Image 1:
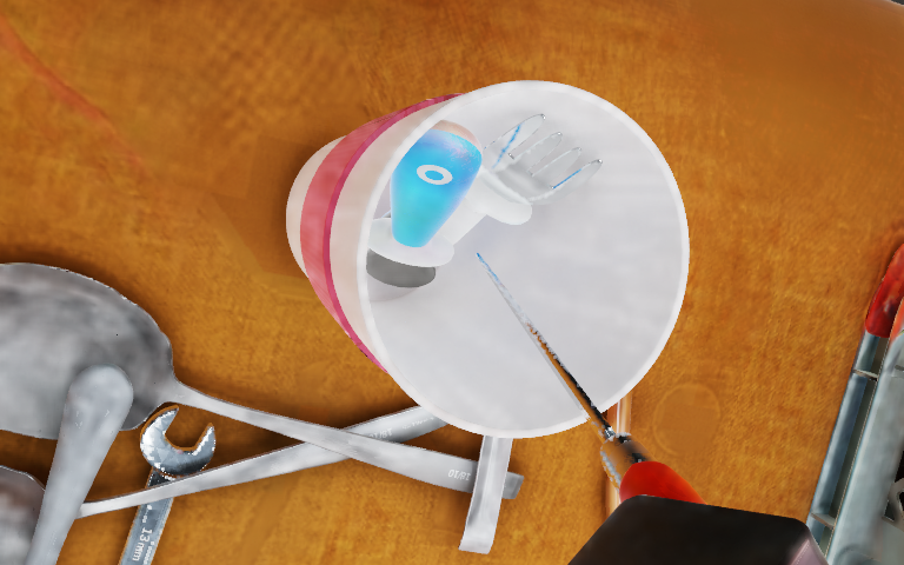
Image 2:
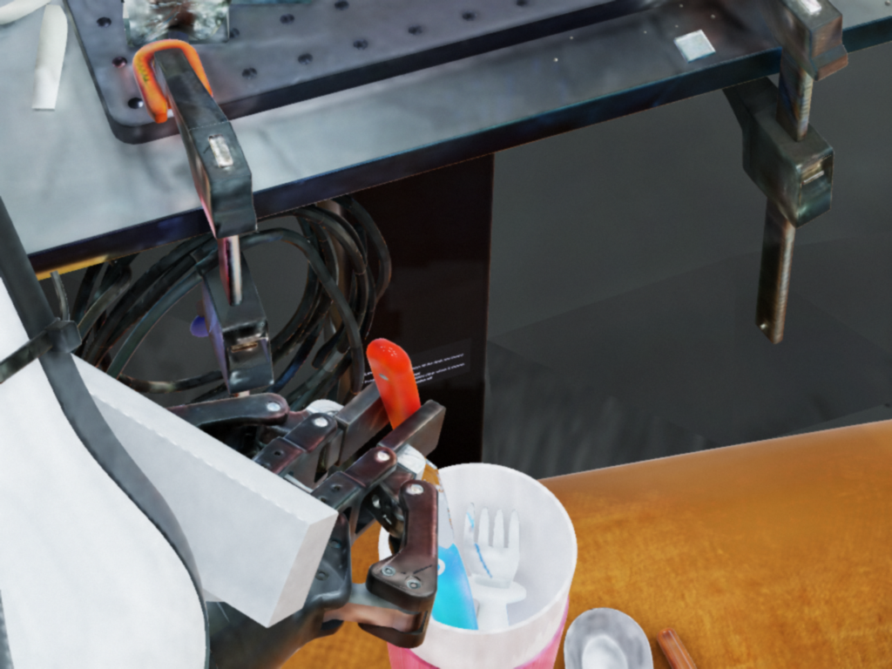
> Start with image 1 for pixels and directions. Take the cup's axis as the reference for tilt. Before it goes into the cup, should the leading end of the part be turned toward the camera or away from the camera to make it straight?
toward

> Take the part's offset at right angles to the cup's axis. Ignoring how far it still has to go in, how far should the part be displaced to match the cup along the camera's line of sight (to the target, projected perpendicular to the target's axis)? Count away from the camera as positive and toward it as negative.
+16.2 mm

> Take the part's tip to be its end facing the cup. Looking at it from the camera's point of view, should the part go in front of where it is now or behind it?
behind

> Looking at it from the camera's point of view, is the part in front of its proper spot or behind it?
front

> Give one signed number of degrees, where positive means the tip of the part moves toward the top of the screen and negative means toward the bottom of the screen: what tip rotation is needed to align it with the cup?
-10
